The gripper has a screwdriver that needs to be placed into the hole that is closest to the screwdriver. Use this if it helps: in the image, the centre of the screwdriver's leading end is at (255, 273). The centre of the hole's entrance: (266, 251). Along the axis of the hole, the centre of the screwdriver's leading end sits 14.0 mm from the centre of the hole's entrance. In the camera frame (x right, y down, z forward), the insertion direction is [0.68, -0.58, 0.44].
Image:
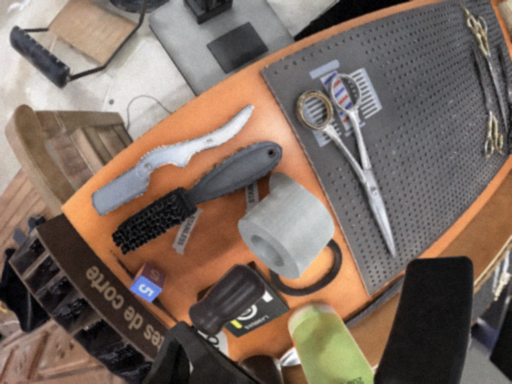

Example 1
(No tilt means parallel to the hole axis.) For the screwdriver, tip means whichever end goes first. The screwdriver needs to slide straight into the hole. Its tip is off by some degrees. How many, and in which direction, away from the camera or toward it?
11 degrees, toward the camera.
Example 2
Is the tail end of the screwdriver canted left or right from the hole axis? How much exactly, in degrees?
left, 1°
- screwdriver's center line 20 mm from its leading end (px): (230, 296)
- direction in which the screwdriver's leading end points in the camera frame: [0.72, -0.64, 0.27]
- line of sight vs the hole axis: 71°
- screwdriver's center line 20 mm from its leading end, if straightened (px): (231, 297)
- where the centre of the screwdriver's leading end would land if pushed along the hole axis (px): (271, 257)
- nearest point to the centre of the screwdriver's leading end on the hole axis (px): (250, 267)
